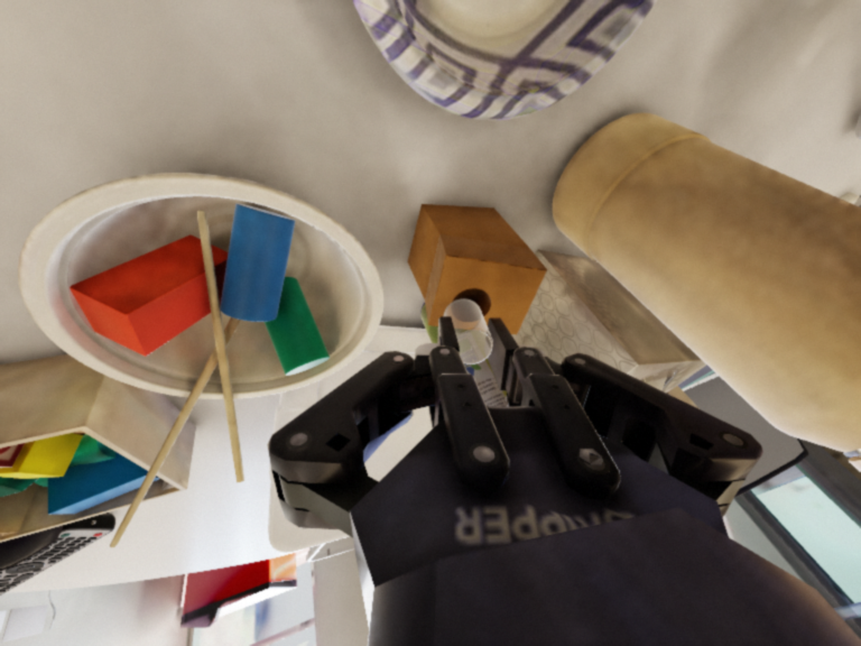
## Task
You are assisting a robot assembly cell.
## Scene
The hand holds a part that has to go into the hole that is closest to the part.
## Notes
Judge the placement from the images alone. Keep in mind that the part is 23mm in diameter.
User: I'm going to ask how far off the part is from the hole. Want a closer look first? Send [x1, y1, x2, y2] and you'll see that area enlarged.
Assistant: [390, 260, 530, 400]
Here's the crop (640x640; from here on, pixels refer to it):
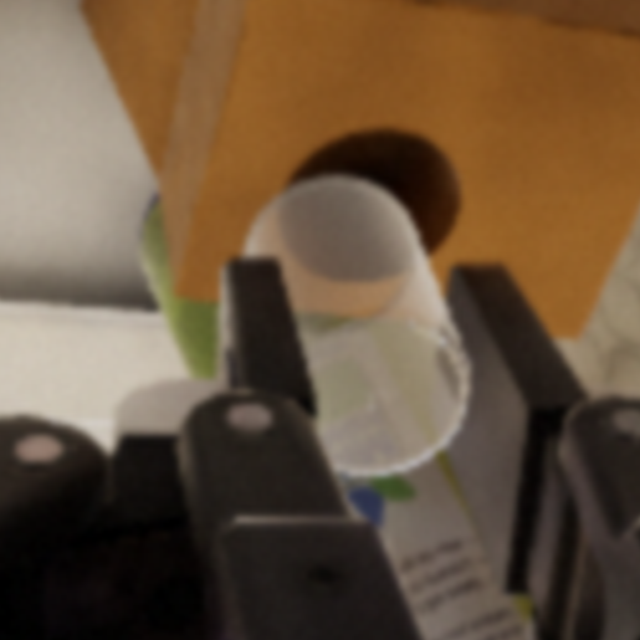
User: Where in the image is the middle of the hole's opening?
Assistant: [369, 209]
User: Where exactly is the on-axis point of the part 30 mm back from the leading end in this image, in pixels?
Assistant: [367, 368]
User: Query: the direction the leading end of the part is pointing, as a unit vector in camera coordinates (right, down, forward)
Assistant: [-0.05, -0.44, 0.90]
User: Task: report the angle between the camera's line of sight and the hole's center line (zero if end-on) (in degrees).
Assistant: 36°
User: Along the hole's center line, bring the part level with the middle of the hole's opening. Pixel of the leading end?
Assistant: [324, 236]
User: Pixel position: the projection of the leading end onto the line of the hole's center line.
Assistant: [377, 229]
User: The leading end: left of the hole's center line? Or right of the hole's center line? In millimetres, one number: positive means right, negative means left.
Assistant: -6.9
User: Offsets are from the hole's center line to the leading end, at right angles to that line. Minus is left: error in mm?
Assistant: -6.9 mm
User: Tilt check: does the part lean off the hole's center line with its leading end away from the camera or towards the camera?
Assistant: Away
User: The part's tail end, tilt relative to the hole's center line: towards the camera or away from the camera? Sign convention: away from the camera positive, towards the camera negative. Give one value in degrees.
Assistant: -11
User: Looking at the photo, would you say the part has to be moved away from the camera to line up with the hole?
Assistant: No
